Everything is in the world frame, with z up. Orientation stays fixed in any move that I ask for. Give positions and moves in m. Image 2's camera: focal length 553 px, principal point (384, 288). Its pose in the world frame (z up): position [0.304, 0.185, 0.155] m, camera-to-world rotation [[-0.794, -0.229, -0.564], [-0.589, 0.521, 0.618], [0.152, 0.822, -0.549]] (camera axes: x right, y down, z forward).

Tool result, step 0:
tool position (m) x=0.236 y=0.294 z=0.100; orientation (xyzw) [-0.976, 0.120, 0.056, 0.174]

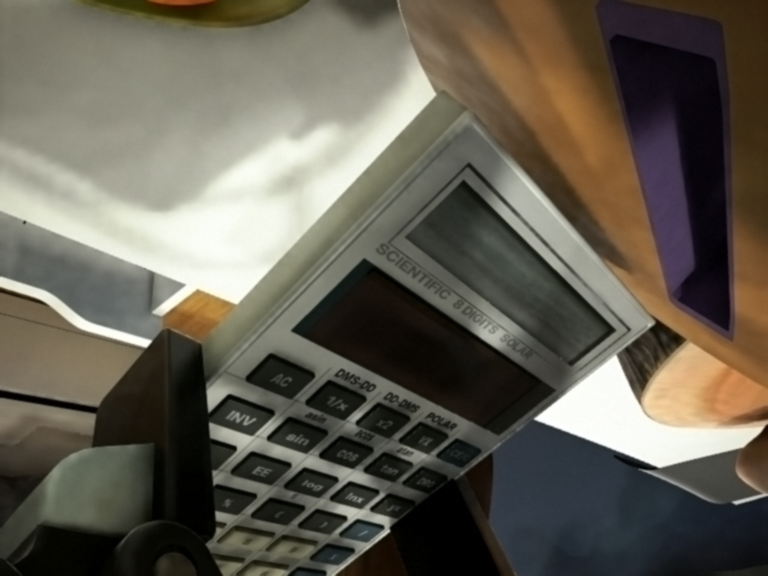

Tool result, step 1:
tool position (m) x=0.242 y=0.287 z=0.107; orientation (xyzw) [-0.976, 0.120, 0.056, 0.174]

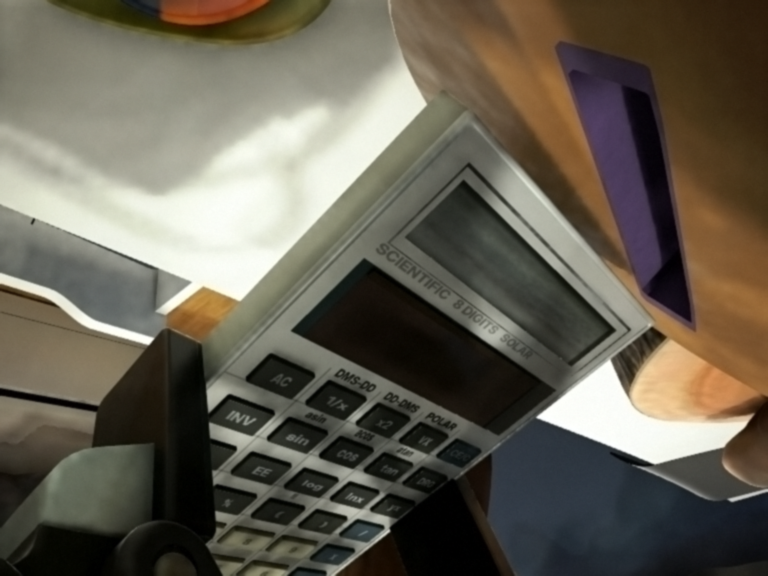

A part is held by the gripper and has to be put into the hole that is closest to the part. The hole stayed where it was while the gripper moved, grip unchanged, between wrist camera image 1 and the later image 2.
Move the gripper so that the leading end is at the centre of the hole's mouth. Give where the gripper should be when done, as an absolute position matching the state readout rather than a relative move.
x=0.234 y=0.279 z=0.111
